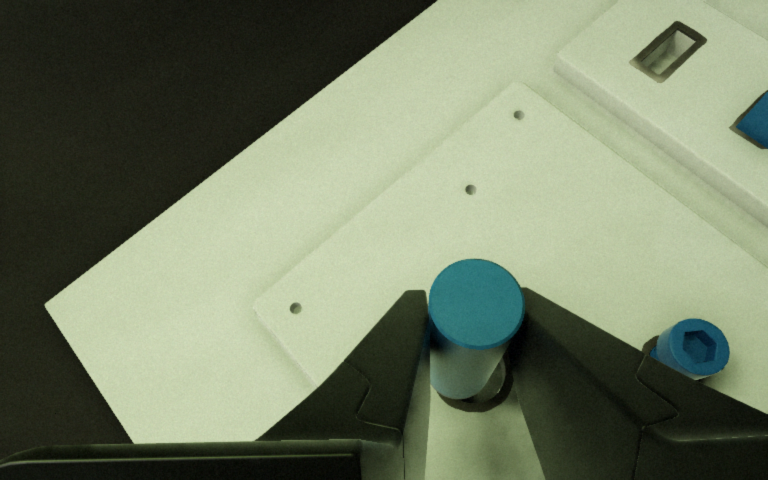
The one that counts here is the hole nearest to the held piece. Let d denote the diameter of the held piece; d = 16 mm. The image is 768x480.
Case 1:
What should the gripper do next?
Swing the held piece's tail end 3 degrees down in the image, pivoting on its lower end. Shift the held piece 4 mm right. Then guide it straight in.
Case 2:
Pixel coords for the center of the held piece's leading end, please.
[456, 366]
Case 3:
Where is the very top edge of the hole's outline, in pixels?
[470, 336]
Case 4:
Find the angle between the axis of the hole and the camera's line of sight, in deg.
10 degrees
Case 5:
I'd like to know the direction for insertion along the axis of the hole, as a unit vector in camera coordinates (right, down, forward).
[0.08, 0.38, 0.92]
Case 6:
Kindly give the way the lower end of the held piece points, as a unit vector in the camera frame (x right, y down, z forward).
[0.05, 0.43, 0.90]
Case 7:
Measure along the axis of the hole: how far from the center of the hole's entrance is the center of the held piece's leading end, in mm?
Can't tell exactly when looking along the axis: probably 0 to 15 mm. A side view would help.
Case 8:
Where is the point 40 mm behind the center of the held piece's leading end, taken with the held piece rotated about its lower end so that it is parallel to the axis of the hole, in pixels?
[465, 330]
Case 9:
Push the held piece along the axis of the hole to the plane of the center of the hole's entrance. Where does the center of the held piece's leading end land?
[455, 370]
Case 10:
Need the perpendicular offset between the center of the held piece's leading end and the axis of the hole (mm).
4 mm
